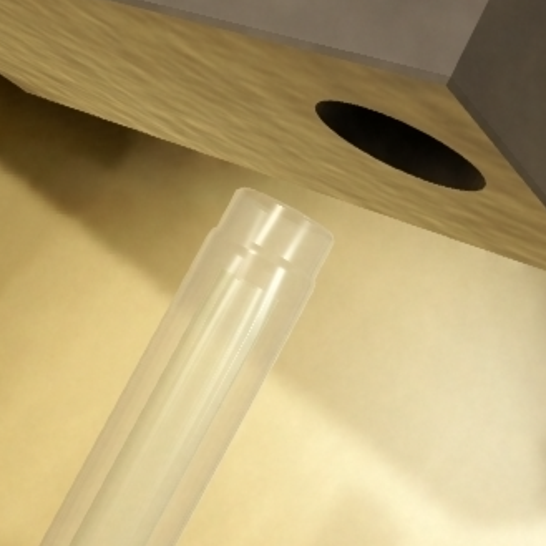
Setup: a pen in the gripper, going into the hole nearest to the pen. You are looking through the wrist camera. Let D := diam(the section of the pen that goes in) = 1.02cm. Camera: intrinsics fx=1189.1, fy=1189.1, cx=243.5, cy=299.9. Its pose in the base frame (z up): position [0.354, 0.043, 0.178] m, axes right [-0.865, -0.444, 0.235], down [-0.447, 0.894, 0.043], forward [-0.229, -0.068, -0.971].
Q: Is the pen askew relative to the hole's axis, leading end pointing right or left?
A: Right
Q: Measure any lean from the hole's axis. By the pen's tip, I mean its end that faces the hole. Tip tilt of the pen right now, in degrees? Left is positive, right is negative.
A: -2°
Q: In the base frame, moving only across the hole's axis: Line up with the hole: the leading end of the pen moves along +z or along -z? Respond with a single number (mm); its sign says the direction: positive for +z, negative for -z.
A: 1
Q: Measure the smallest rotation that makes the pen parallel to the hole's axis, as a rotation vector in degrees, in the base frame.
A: [2, 0, 2]
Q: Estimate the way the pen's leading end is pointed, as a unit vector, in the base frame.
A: [-0.03, -1.00, 0.03]
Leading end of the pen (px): (287, 212)
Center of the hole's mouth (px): (399, 147)
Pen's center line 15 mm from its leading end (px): (204, 366)
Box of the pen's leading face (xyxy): [238, 185, 336, 239]
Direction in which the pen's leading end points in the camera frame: [0.47, -0.88, 0.04]
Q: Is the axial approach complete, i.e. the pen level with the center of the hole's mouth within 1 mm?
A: No
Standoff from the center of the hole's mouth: 10 mm
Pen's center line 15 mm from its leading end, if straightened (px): (209, 369)
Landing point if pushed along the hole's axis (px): (336, 114)
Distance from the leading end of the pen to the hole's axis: 6 mm
